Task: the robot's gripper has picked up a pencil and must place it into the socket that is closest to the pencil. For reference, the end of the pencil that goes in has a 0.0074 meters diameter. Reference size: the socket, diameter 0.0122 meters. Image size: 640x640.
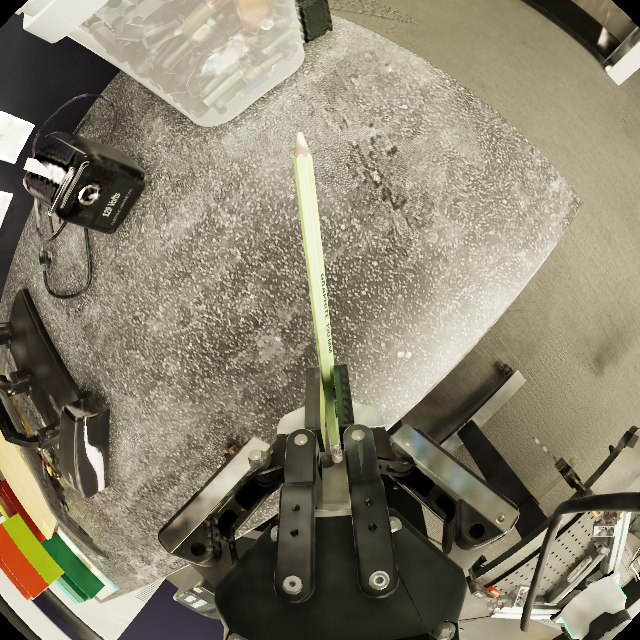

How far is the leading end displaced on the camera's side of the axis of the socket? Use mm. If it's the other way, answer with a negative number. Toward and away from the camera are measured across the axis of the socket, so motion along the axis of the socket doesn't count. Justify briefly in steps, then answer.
Leading end at (337,459), socket at (326,461)
Gap along the axis ≈ 3.1 mm
Pushed straight in, it lands at (337,461)
Its miss has a component of 3.1 px toward the camera
Scale that way ≈ 1.14 px/mm
Offset = 3.1 / 1.14 = 2.7 mm
So: 2.7

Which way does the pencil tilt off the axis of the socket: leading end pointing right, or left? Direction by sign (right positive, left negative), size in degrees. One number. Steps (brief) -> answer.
Leading end at (337,459)
50 mm back along its center line: (331,405)
If it were straight, that would be at (325,406)
The difference has a component of 5.5 px right
At about 1.79 px/mm, that's 5.5 / 1.79 = 3.1 mm
Its tail end leans asin(3.1 / 50) = 4° that way, so its leading end points left
So: -4

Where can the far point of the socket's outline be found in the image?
(325,454)

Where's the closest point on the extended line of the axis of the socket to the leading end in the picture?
(326,458)

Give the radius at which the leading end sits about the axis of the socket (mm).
7.7 mm
